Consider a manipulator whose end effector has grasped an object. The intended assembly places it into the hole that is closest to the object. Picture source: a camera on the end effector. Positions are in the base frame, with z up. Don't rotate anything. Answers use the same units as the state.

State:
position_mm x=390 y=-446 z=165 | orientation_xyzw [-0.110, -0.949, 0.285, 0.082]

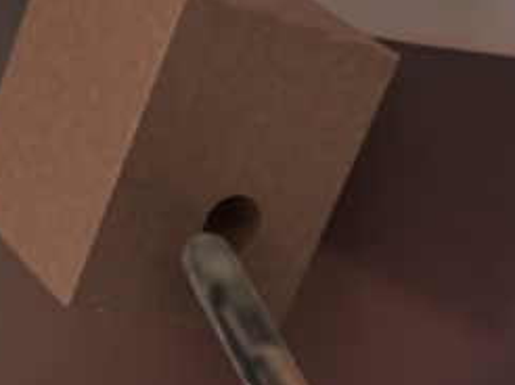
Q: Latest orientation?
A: [-0.110, -0.949, 0.285, 0.082]
